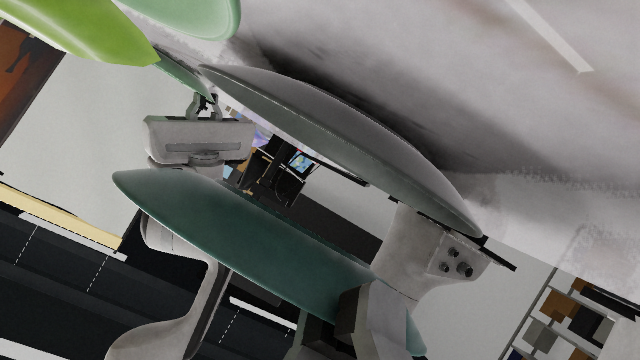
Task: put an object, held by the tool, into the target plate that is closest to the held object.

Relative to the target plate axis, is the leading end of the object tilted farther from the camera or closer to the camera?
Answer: Farther
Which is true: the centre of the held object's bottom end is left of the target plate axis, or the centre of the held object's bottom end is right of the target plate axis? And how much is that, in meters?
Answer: Left, 0.002 m
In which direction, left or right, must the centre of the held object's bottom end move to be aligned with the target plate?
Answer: Right
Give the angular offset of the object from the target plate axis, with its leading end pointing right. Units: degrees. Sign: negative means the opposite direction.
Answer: -1.1
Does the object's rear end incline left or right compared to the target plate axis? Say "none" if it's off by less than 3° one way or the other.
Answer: none
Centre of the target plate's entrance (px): x=336, y=156
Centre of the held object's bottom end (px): x=293, y=221
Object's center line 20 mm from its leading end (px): x=275, y=253
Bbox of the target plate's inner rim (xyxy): [201, 70, 475, 234]
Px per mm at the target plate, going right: 1.7
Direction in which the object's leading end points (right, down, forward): [0.49, -0.86, 0.12]
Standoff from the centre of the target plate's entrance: 0.044 m
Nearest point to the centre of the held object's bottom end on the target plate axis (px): x=298, y=219
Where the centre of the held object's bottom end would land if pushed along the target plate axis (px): x=335, y=152
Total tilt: 8.0°
